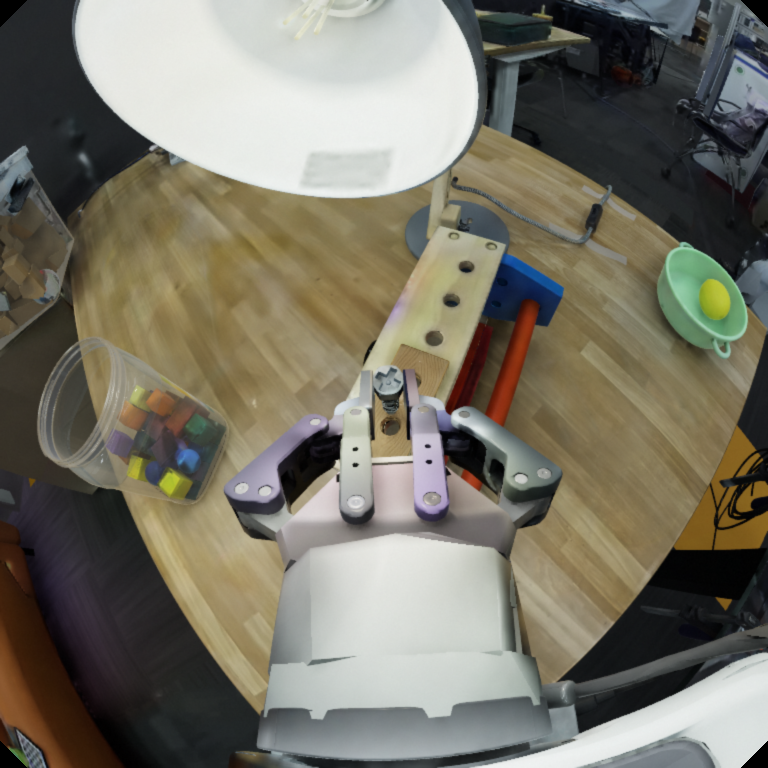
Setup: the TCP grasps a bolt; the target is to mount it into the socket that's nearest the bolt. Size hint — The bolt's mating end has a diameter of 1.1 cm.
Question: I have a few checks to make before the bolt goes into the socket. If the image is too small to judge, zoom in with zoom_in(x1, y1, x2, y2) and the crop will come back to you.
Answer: zoom_in(340, 360, 440, 460)
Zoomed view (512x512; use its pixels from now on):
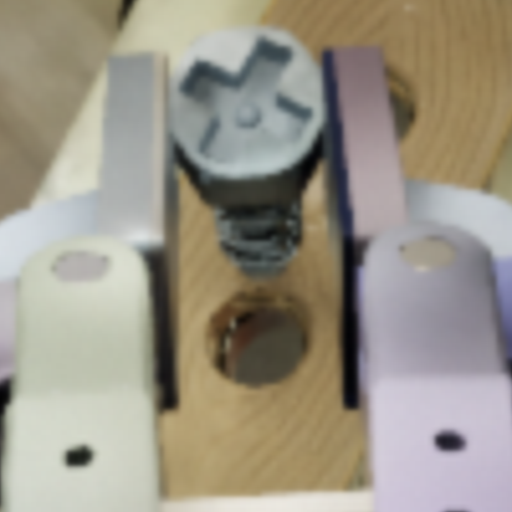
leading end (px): [262, 253]
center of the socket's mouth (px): [256, 338]
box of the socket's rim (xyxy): [207, 291, 306, 387]
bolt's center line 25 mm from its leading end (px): [255, 186]
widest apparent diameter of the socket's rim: 100 px
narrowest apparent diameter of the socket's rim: 95 px
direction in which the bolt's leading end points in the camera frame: [0.06, 0.40, 0.92]
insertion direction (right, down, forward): [0.12, 0.38, 0.92]
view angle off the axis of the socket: 17°
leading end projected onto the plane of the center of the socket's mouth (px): [265, 260]

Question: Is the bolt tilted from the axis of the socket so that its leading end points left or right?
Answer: left

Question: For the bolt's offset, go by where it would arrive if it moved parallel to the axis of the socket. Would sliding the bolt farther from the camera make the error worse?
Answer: Yes

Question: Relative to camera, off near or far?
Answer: Far

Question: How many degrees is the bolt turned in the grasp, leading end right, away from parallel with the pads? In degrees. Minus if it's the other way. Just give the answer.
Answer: 1

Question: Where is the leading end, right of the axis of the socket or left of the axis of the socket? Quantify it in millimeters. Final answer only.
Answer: 4.6 mm right
